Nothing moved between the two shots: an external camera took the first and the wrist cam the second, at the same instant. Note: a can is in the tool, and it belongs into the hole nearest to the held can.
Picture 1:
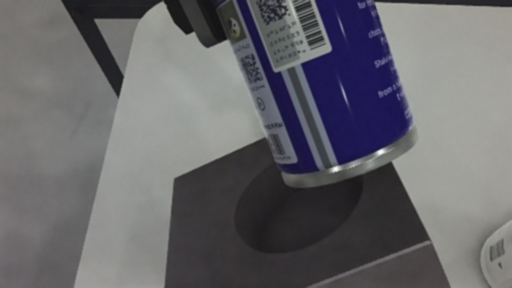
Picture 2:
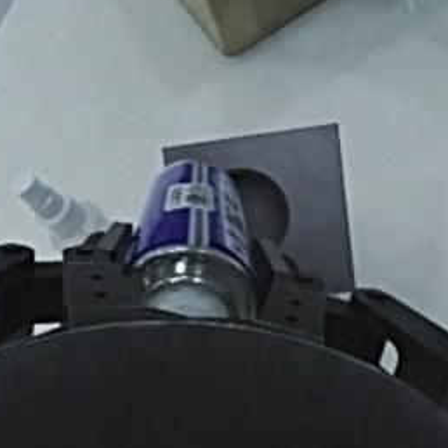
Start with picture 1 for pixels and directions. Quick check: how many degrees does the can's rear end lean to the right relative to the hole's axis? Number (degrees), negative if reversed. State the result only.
8
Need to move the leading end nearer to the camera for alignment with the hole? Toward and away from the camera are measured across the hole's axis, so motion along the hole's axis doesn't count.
No
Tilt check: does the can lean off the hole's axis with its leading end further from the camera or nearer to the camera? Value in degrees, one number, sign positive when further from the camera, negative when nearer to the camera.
-24
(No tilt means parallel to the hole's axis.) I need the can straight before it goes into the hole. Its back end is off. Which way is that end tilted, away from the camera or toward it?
Away from the camera.
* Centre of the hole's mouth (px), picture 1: (296, 196)
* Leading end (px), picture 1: (350, 158)
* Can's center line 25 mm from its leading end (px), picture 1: (323, 85)
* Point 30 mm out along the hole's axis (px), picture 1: (259, 134)
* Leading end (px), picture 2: (192, 204)
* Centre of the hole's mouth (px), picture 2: (240, 217)
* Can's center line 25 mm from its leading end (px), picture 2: (191, 226)
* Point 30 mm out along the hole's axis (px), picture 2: (247, 214)
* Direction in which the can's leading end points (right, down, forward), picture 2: [0.06, -0.48, 0.87]
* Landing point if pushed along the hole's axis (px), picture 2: (192, 206)
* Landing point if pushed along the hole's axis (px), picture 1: (363, 185)
